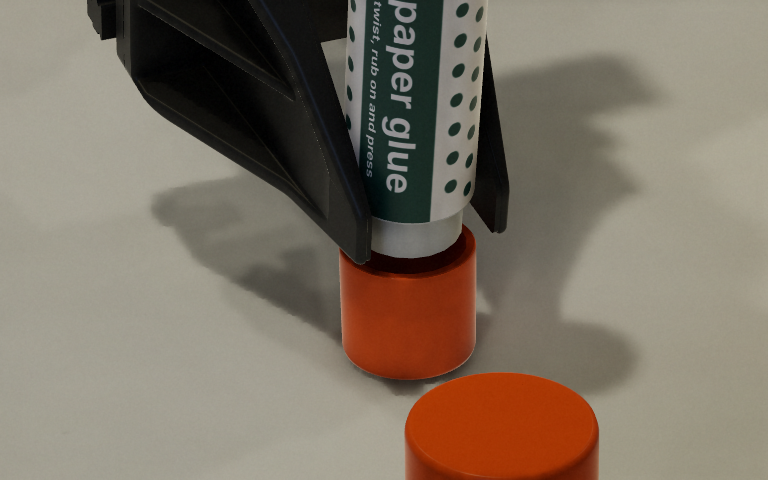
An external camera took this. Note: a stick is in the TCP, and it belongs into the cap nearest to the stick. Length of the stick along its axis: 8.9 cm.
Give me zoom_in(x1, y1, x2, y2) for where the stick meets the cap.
zoom_in(290, 0, 690, 400)
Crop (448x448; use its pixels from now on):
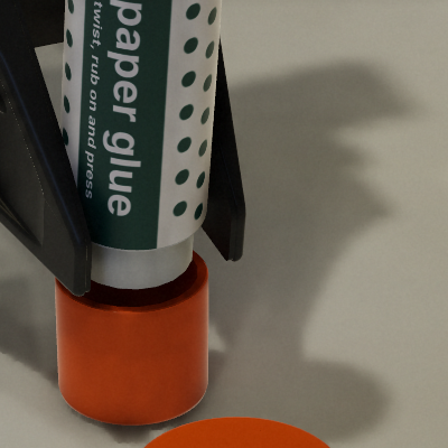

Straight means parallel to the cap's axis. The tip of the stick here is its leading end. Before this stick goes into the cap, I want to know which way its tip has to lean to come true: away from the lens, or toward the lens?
Toward the lens

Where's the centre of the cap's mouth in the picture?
(131, 272)

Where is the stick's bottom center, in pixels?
(129, 250)

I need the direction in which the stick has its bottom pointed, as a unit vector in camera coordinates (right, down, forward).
[-0.04, 0.79, 0.61]

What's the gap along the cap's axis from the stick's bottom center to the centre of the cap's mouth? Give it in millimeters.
4.6 mm

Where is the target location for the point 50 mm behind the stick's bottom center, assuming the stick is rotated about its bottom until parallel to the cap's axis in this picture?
(125, 9)

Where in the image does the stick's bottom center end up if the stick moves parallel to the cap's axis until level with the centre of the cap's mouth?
(130, 271)

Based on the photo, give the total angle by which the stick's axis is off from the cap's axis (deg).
8°
